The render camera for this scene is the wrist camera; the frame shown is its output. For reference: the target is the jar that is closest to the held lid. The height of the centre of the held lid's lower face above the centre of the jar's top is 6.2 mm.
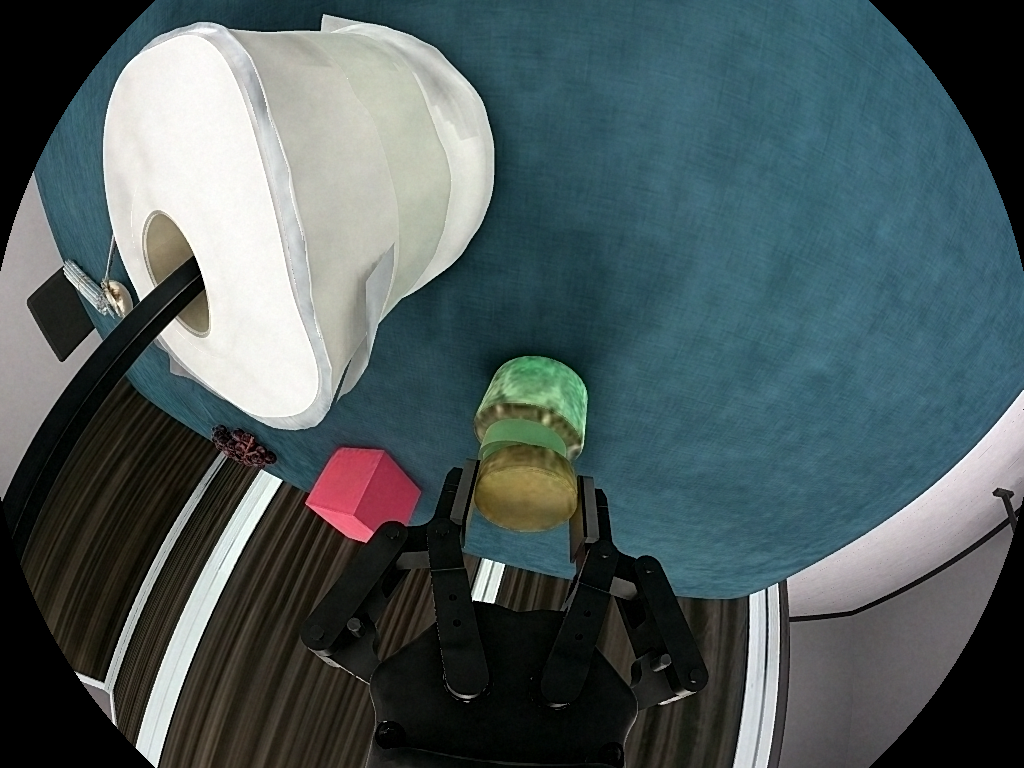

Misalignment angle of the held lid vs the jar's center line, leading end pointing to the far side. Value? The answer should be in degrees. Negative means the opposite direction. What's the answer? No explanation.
13.0

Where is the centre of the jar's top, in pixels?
[519, 466]

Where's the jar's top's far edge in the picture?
[514, 486]

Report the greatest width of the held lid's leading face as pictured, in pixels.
98 px

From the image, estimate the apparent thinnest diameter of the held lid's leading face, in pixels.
65 px

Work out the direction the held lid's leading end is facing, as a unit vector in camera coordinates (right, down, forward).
[0.10, -0.54, 0.83]

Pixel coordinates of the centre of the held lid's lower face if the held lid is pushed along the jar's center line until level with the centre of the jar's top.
[530, 469]
